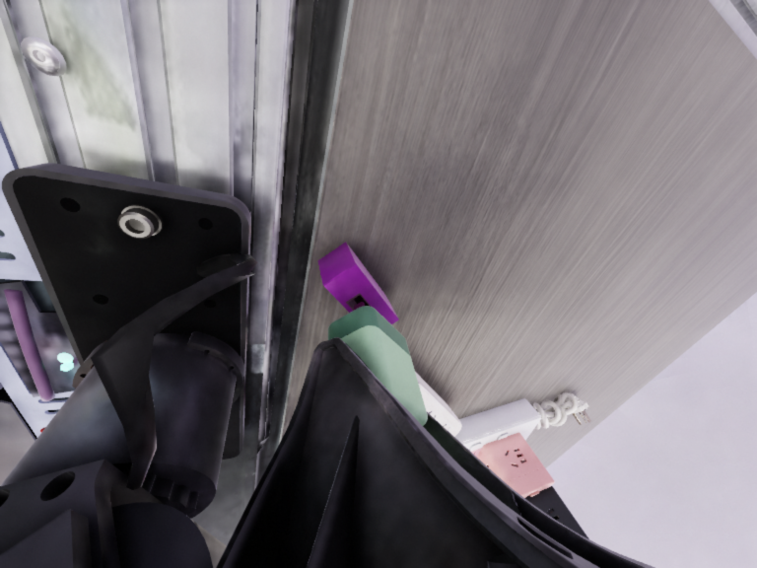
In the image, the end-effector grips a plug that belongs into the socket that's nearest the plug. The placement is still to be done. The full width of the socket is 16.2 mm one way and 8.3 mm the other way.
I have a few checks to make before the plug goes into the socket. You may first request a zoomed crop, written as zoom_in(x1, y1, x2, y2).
zoom_in(300, 280, 430, 410)
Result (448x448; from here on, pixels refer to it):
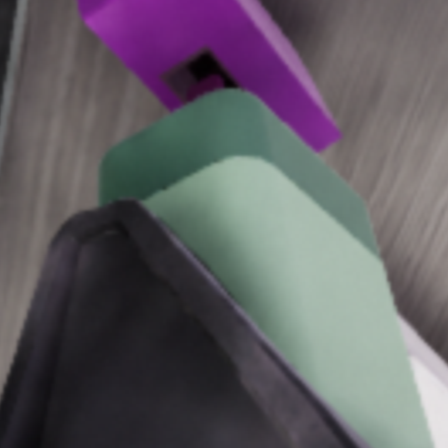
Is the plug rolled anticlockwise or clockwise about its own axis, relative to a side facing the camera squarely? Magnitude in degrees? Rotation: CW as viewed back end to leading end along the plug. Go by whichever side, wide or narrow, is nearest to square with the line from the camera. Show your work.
Across its leading end, its midline runs from [210, 111] to [241, 94]
Square to the camera, that would run from [206, 106] to [244, 99]
So it's rolled about 28° anticlockwise
=> 28 degrees anticlockwise
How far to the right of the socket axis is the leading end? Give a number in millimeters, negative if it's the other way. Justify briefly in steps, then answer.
Leading end at [225, 102], socket at [211, 93]
Gap along the axis ≈ 3.3 mm
Pushed straight in, it lands at [220, 90]
Its miss has a component of 9.5 px to the right
Scale that way ≈ 5.96 px/mm
Offset = 9.5 / 5.96 = 1.6 mm
=> 1.6
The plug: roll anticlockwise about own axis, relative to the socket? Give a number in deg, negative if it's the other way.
4
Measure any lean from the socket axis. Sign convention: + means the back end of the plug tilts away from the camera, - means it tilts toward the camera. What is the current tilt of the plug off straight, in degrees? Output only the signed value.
+5
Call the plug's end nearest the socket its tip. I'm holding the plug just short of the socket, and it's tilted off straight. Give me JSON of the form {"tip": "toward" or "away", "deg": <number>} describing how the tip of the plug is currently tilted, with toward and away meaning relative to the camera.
{"tip": "toward", "deg": 5}
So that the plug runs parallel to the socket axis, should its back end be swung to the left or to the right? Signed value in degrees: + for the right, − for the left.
9
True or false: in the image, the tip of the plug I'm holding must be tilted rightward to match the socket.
False
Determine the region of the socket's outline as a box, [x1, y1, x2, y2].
[165, 50, 255, 133]
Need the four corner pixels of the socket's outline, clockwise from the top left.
[165, 78], [207, 50], [255, 107], [216, 133]
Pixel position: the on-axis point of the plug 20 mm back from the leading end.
[241, 201]
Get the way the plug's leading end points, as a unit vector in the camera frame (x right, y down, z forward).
[-0.16, -0.66, 0.74]
